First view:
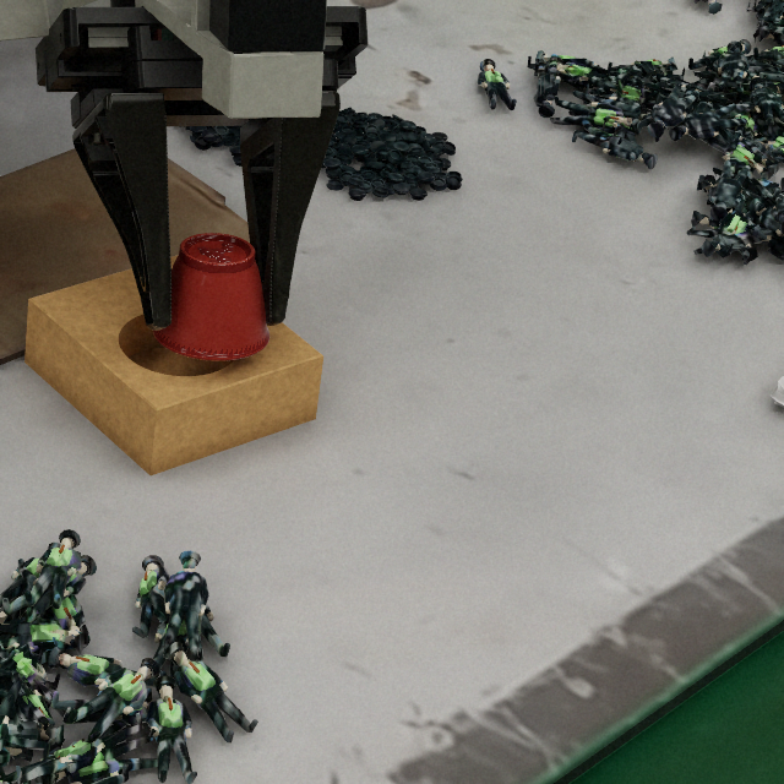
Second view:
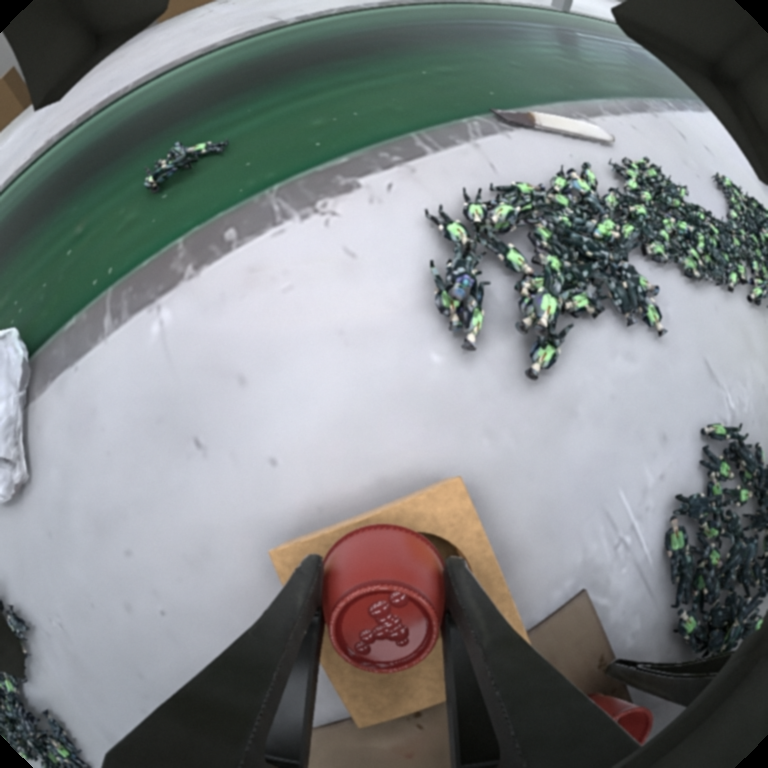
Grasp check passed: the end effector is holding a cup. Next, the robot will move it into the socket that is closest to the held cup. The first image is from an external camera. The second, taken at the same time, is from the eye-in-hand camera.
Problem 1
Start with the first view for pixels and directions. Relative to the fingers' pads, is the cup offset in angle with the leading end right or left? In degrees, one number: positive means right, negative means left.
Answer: 0

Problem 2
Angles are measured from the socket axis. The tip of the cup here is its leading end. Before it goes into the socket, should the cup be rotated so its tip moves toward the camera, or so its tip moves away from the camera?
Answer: It should be rotated so its tip moves away from the camera.

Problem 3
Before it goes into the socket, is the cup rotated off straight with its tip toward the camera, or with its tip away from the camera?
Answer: It's rotated with its tip toward the camera.

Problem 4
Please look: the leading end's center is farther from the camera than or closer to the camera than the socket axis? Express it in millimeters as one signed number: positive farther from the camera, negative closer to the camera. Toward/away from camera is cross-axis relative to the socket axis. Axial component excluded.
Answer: -1.7

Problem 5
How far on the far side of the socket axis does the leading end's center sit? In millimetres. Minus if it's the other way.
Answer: -1.7

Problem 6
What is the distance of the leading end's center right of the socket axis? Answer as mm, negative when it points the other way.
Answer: +10.5
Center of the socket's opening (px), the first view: [178, 342]
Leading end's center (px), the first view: [211, 335]
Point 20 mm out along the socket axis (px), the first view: [183, 291]
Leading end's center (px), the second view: [383, 582]
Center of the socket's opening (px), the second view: [413, 590]
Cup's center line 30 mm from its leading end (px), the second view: [383, 629]
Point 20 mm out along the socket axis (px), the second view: [419, 611]
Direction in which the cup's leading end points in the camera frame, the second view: [-0.01, 0.17, 0.99]
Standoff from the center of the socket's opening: 5.4 mm
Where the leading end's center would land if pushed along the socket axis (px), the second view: [383, 578]
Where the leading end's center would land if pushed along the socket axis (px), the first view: [209, 348]

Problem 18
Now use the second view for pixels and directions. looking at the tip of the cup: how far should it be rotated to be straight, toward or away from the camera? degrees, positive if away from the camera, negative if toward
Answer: +6°

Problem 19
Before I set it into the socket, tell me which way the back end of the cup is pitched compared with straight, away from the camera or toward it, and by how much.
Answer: Away from the camera by 6°

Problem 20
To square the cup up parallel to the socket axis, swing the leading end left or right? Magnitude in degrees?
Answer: Left, 1°
